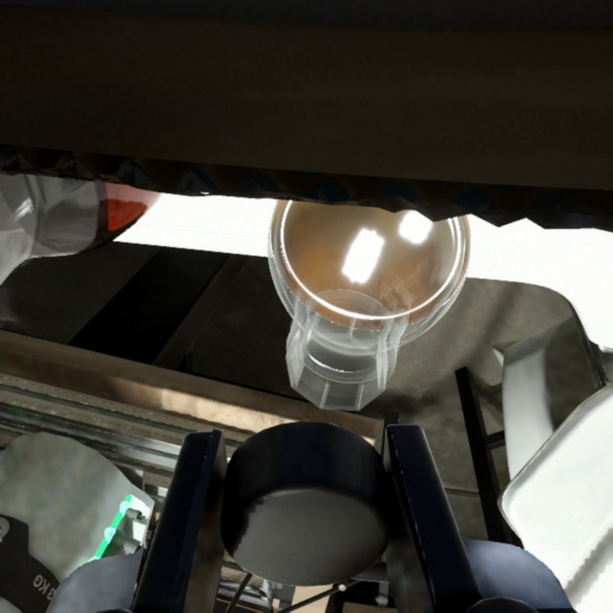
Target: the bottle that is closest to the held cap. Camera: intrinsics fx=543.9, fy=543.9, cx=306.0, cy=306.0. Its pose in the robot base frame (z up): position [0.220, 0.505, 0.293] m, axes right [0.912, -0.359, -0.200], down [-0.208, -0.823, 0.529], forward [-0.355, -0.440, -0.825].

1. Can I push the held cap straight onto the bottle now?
Not yet. Tilt the held cap's back end 11° left, pivoting on its leading end. Then slide it straight on.

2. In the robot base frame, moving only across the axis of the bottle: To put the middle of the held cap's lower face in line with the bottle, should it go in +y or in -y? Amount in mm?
-y, 0.4 mm

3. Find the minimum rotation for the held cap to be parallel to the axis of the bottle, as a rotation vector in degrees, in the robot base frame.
[-4, -11, 0]

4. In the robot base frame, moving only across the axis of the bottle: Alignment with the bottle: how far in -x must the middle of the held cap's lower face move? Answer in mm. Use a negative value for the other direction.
-0.2

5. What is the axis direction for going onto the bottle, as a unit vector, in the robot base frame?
[0.00, 0.00, -1.00]

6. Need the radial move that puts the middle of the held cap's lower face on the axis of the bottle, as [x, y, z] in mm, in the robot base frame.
[0.2, -0.4, 0.0]

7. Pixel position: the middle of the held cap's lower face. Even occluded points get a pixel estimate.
(306, 478)

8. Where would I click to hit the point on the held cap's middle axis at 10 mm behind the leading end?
(306, 524)

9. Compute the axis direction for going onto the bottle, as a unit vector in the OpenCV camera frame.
[0.20, -0.53, 0.82]

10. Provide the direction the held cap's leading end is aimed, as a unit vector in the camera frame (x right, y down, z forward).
[0.00, -0.54, 0.84]

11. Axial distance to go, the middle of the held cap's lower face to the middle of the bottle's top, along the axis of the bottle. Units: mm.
31.8 mm

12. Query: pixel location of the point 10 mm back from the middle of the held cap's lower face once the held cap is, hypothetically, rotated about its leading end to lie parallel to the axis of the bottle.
(294, 523)

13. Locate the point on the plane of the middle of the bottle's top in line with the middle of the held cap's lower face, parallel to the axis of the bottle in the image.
(333, 372)
